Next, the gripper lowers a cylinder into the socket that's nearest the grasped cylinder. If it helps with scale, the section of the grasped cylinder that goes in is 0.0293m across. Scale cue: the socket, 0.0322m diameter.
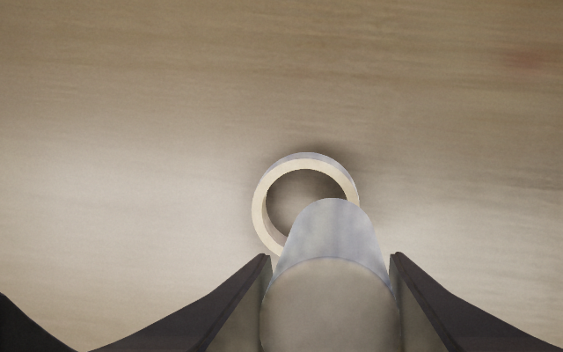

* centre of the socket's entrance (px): (305, 211)
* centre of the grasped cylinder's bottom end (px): (332, 239)
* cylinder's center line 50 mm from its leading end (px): (331, 278)
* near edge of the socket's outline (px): (307, 168)
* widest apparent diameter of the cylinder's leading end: 85 px
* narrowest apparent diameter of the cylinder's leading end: 82 px
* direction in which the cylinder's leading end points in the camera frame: [0.09, -0.11, 0.99]

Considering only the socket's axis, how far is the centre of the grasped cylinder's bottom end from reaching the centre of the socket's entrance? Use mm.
Hard to tell when looking along the axis: roughly 12 to 36 mm. A side view would settle it.
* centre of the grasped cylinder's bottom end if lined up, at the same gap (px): (303, 224)
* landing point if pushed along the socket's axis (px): (332, 225)

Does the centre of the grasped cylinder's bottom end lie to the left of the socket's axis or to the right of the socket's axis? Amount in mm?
right, 10.3 mm

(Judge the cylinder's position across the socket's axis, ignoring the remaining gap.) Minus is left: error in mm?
10.3 mm

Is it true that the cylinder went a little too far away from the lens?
Yes

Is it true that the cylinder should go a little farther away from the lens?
No

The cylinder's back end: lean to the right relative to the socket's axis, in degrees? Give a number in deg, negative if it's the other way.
-1

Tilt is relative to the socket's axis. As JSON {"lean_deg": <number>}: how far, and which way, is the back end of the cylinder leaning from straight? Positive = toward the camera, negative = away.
{"lean_deg": 5}

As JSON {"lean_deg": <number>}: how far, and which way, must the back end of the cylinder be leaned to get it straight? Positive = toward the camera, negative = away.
{"lean_deg": -5}
